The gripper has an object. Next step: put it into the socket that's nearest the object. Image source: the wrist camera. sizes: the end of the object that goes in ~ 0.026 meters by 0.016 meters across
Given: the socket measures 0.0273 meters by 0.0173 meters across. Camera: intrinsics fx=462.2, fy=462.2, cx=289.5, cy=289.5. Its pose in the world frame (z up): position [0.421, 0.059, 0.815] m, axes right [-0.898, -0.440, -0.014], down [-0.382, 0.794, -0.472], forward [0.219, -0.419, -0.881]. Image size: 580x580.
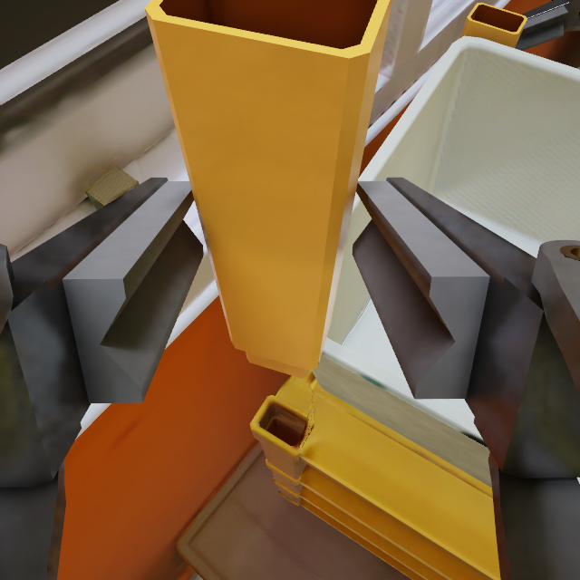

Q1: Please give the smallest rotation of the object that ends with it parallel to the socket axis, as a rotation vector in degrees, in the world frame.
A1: [-2, 0, 0]
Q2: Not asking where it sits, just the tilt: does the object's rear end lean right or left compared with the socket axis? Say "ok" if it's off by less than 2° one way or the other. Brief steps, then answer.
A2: Lower end at (281, 352)
50 mm back along its center line: (280, 294)
If it were straight, that would be at (276, 297)
The difference has a component of 3.3 px right
At about 3.13 px/mm, that's 3.3 / 3.13 = 1.1 mm
Its rear end leans asin(1.1 / 50) = 1° that way, so its lower end points left
Answer: ok
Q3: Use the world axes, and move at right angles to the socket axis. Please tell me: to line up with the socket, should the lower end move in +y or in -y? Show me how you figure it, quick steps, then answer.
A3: Move right ≈ -3.1 mm, along [-0.90, -0.44, 0.00]
Move down in the image ≈ 3.7 mm, along [-0.44, 0.90, 0.00]
y: -3.1 × -0.44 + 3.7 × 0.9 = 4.7 mm
Answer: +y
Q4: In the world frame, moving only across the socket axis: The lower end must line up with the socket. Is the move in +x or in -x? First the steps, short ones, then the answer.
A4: Move right ≈ -3.1 mm, along [-0.90, -0.44, 0.00]
Move down in the image ≈ 3.7 mm, along [-0.44, 0.90, 0.00]
x: -3.1 × -0.9 + 3.7 × -0.44 = 1.2 mm
Answer: +x
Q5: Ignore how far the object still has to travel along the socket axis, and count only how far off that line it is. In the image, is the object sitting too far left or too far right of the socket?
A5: Right
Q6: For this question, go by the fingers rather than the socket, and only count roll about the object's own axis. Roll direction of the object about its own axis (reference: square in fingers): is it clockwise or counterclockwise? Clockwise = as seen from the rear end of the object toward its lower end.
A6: clockwise
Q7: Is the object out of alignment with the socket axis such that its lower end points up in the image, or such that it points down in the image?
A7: down
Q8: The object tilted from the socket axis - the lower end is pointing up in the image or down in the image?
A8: down
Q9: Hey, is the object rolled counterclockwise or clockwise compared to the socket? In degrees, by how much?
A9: 14° counterclockwise
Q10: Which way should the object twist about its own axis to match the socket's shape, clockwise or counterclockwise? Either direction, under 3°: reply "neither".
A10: clockwise
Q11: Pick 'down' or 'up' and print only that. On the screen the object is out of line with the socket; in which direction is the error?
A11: up
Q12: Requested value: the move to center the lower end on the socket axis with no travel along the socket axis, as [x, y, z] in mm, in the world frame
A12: [1.2, 4.7, 0.0]
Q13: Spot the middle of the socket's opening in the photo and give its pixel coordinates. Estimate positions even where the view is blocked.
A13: (282, 424)
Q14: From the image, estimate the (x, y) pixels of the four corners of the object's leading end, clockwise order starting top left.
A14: (258, 327), (317, 344), (306, 379), (245, 361)
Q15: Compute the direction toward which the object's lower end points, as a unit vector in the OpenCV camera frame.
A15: [-0.01, 0.50, 0.87]
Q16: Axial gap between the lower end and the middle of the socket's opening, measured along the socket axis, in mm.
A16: Unclear when looking along the axis: roughly 94 to 126 mm. A look from the side would help.
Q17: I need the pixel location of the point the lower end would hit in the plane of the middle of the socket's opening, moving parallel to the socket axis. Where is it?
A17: (287, 418)
